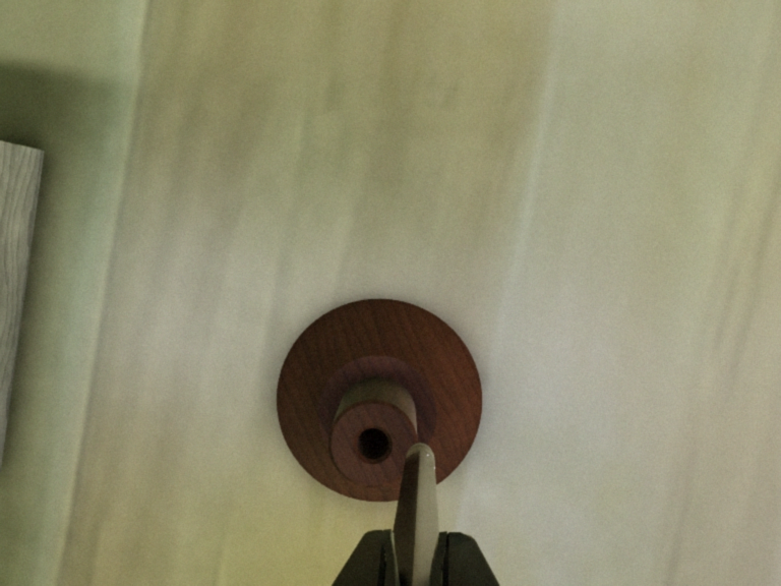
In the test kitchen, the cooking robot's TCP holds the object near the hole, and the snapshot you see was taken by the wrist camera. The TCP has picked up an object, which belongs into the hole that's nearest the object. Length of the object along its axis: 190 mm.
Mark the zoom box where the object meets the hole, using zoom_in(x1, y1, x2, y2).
zoom_in(310, 320, 550, 560)
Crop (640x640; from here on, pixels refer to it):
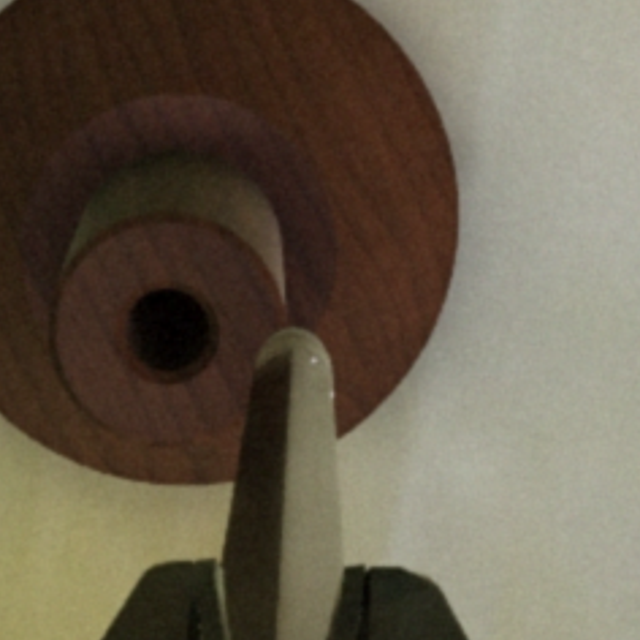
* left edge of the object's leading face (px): (260, 358)
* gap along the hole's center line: 16.5 mm
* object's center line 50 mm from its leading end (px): (289, 457)
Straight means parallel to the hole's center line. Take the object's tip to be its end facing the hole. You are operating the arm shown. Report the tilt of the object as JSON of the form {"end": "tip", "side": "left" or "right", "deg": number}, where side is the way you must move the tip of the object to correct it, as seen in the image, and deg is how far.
{"end": "tip", "side": "left", "deg": 1.9}
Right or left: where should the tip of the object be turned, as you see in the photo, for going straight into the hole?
left
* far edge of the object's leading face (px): (292, 394)
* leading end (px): (293, 360)
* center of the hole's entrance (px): (166, 332)
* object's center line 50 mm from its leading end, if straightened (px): (307, 545)
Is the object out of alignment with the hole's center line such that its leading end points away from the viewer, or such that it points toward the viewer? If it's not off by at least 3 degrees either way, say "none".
away
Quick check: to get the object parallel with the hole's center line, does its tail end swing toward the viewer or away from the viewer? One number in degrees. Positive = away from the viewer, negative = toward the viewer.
7.6
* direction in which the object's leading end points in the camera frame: [0.04, 0.06, 1.00]
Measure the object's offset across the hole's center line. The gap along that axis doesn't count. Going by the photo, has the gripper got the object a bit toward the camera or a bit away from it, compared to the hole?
A bit toward the camera, 2.3 mm.
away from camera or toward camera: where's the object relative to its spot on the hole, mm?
toward camera, 2.3 mm
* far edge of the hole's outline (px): (165, 379)
